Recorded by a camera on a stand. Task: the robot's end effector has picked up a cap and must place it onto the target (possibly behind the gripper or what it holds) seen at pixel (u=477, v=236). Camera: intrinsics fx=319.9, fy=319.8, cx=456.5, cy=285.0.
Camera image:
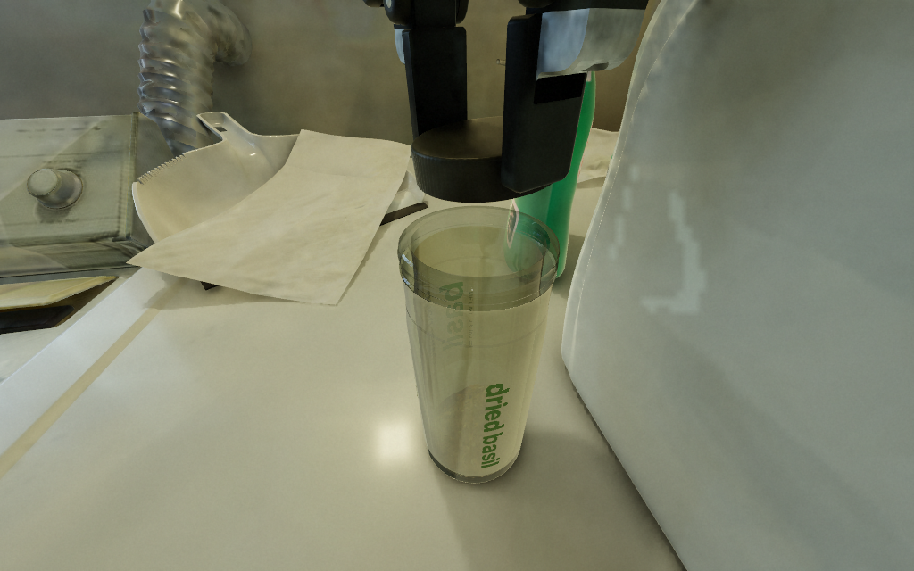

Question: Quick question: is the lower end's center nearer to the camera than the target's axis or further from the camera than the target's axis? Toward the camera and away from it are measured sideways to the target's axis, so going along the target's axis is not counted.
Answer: further
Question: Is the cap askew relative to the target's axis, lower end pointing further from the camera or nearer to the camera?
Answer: further
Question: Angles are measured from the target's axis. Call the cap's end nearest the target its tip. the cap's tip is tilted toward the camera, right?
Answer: no
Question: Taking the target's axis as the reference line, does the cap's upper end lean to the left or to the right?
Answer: left
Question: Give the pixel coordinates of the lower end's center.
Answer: (487, 172)
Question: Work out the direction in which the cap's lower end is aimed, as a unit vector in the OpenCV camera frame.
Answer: [0.11, 0.77, 0.62]
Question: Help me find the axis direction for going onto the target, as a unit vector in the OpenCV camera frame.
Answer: [0.02, 0.80, 0.60]
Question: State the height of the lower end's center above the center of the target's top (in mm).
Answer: 6.8
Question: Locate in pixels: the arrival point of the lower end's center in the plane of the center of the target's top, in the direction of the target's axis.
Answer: (486, 190)
